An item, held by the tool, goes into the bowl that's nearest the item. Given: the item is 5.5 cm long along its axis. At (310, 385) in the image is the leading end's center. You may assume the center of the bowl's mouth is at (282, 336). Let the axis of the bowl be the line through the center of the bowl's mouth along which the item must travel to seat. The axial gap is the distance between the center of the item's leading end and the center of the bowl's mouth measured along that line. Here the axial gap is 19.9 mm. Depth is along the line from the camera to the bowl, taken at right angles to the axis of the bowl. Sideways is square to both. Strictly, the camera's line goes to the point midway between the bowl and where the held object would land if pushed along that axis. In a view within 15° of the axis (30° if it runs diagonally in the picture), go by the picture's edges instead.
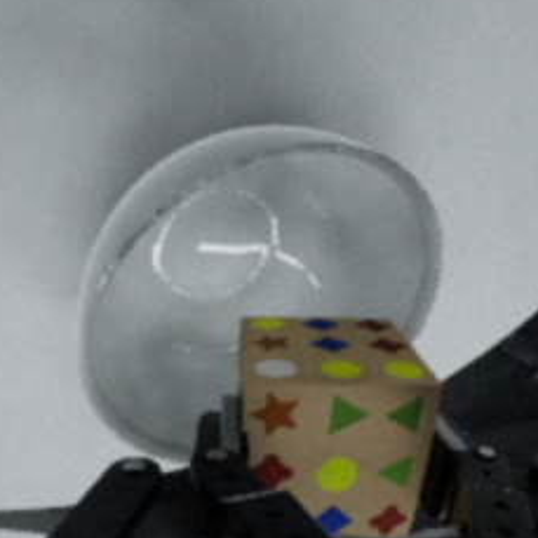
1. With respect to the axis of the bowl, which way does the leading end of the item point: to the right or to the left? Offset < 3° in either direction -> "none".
right

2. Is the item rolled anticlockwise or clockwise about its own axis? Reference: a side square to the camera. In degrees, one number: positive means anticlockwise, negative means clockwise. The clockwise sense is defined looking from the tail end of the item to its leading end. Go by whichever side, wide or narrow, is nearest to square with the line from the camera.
-20

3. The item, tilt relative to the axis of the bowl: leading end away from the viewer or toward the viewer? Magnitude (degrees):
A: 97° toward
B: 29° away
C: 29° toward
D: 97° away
B

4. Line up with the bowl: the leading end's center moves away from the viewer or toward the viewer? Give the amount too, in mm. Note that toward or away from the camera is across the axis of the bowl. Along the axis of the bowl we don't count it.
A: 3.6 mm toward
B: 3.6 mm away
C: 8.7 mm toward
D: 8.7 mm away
C
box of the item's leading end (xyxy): [236, 315, 387, 446]
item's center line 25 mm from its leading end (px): (320, 419)
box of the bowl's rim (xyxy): [88, 154, 433, 462]
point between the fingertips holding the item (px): (319, 423)
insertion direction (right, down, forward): [-0.34, -0.59, 0.73]
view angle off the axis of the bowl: 49°
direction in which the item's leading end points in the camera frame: [0.04, -0.32, 0.95]
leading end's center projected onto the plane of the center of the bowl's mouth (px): (286, 351)
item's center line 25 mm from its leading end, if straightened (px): (343, 434)
